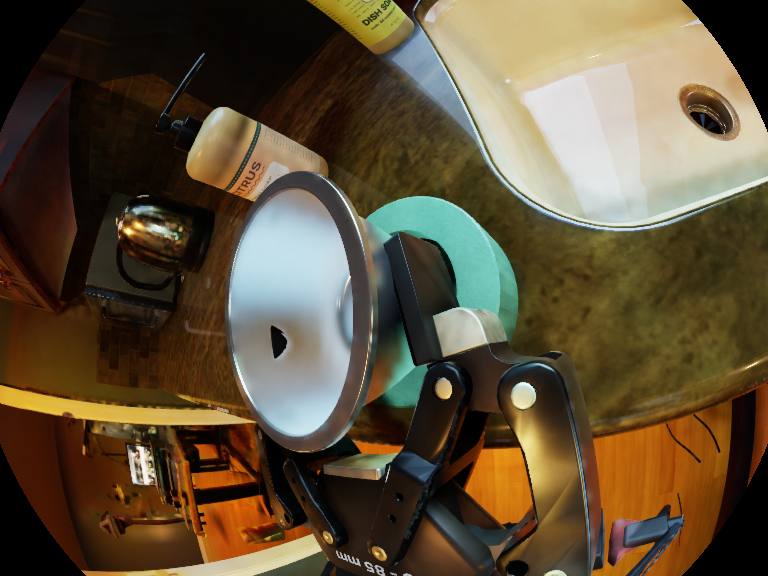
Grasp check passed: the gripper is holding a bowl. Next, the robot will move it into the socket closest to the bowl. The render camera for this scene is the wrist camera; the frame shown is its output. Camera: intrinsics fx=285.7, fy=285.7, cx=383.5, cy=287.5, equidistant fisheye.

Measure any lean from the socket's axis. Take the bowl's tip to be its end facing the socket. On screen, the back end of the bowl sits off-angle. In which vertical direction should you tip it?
Up

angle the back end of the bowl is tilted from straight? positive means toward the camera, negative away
+1.6°

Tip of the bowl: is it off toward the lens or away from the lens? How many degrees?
Away from the lens, 1.6°

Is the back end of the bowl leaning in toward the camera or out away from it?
toward

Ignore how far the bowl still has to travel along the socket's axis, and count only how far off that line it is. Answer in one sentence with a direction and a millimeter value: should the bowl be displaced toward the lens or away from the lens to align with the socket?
It should be displaced 1.4 mm away from the lens.

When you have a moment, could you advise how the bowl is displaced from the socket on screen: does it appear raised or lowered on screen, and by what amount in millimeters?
Lowered, 7.3 mm
